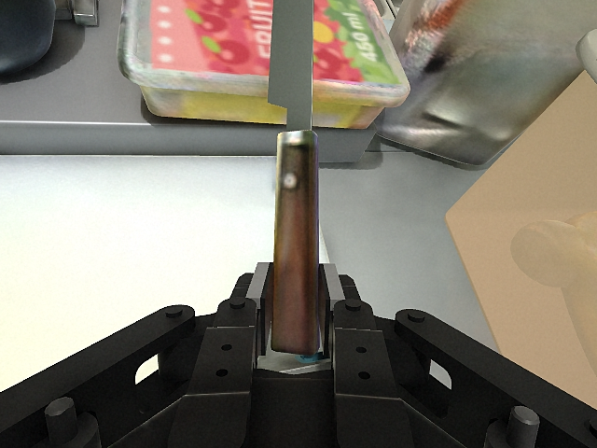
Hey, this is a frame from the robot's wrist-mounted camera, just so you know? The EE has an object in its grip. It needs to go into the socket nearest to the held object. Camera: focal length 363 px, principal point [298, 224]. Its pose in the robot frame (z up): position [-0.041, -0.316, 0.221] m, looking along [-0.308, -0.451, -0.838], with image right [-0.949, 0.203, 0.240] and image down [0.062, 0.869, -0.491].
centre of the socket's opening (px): [325, 354]
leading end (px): [295, 352]
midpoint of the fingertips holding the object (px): [296, 290]
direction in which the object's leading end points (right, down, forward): [-0.01, 1.00, -0.07]
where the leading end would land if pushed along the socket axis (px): [295, 357]
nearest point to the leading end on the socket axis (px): [325, 349]
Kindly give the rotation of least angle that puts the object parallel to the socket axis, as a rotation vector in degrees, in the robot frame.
[3, 2, 5]
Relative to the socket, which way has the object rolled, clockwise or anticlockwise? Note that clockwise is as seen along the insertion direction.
clockwise
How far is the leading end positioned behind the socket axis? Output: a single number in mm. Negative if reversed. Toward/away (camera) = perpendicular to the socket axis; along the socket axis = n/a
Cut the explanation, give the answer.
0.2
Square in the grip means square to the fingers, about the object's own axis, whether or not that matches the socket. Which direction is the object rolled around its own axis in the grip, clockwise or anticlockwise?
clockwise
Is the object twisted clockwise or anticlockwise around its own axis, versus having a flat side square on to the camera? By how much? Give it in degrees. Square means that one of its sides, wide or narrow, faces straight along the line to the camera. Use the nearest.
clockwise, 20°
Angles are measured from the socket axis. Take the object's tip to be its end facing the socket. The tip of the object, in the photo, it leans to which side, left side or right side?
left
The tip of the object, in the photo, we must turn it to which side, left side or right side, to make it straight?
right
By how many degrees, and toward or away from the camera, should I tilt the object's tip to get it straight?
2 degrees, toward the camera.
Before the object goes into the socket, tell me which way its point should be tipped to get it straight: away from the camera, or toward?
Toward
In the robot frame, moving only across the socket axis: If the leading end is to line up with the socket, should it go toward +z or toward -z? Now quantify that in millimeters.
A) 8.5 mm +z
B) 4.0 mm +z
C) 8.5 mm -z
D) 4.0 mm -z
B
